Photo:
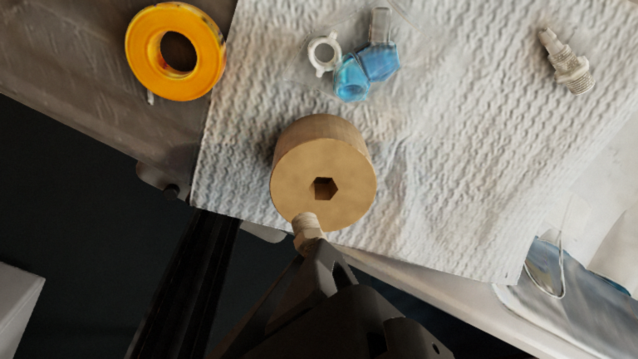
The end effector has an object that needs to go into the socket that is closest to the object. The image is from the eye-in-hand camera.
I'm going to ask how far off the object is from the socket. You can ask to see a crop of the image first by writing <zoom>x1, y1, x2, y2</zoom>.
<zoom>240, 150, 360, 270</zoom>
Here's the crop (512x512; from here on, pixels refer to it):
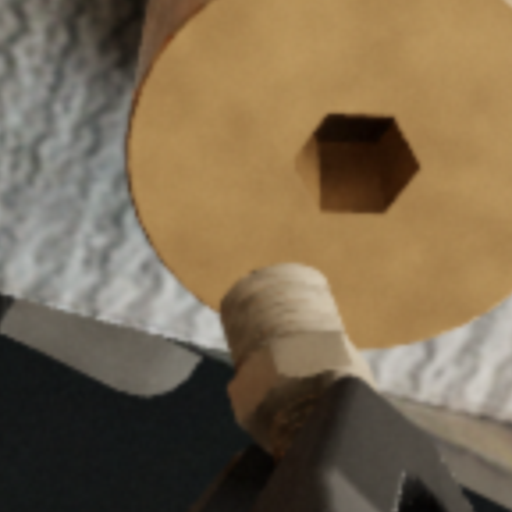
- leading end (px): (272, 298)
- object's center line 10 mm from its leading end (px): (294, 364)
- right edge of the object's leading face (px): (327, 285)
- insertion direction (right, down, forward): [-0.03, -0.47, 0.88]
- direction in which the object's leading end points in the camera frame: [-0.28, -0.68, 0.68]
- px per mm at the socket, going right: 7.3
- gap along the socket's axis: 33.9 mm
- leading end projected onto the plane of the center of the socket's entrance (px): (273, 157)
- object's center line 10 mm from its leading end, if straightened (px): (272, 348)

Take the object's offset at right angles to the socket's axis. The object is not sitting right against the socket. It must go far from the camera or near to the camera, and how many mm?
Far from the camera, by 1.6 mm.

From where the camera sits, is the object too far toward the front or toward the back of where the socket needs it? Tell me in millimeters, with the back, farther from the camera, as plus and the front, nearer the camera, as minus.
-1.6 mm

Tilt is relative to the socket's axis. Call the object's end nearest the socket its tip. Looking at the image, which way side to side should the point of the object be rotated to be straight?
Right

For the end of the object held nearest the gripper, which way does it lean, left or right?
right

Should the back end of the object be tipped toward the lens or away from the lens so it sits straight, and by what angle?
Toward the lens, 17°

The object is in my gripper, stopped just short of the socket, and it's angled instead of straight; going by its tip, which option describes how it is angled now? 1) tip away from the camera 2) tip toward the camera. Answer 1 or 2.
2
